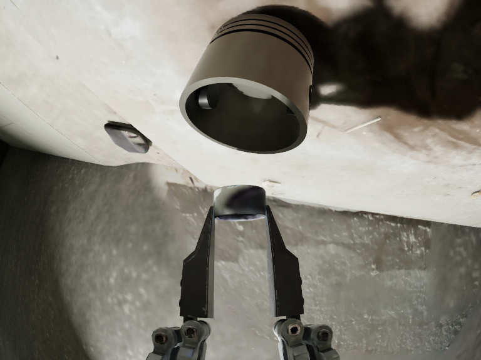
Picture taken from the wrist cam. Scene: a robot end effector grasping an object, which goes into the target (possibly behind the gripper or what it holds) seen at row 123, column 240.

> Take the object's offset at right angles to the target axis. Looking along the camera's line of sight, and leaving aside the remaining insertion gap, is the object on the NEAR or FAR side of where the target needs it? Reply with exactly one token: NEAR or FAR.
FAR
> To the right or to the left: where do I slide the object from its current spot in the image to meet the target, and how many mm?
To the left, 9 mm
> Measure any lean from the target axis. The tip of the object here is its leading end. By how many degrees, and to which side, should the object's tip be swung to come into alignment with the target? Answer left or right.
15 degrees, right
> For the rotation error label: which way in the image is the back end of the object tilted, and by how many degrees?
Right, 15°
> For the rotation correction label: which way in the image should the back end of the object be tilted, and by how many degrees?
Left, 15°
